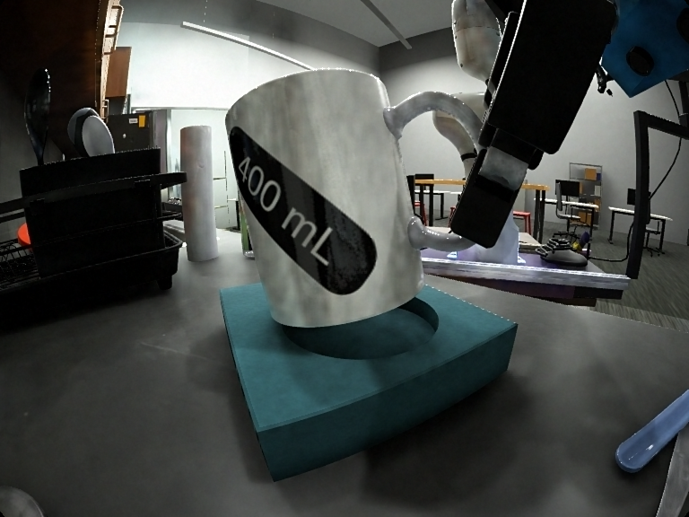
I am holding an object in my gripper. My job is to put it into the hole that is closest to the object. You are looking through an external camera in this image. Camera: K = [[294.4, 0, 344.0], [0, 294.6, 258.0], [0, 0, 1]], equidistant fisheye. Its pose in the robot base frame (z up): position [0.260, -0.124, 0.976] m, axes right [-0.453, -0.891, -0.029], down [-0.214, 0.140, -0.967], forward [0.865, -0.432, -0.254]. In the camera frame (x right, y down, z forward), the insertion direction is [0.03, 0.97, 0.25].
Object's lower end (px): [347, 295]
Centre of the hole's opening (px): [360, 315]
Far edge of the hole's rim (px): [358, 288]
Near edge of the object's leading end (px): [343, 325]
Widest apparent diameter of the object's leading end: 157 px
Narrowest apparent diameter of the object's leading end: 45 px
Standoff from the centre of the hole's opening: 11.4 mm
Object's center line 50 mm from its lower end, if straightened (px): [344, 202]
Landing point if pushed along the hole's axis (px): [347, 314]
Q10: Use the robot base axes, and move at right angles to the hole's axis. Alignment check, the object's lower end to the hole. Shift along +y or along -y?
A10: -y
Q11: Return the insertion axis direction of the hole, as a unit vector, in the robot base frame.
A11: [0.00, 0.00, -1.00]
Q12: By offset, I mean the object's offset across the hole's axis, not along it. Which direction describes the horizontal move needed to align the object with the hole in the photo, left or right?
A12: Right
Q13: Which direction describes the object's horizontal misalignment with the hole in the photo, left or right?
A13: Left
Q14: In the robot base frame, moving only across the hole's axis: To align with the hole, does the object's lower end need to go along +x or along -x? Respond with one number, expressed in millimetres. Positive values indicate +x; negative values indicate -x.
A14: -5.0
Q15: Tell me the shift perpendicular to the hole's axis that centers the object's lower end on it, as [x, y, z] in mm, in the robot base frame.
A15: [-5.0, -5.1, 0.0]
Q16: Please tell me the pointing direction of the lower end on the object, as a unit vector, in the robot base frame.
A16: [-0.17, -0.12, -0.98]
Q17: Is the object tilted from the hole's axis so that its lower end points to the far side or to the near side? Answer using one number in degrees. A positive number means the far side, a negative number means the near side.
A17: -5
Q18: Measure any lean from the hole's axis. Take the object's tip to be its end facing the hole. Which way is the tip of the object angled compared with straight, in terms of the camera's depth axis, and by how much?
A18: Toward the camera, 5°
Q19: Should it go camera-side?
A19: Yes.
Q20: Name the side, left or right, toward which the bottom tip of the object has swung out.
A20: right
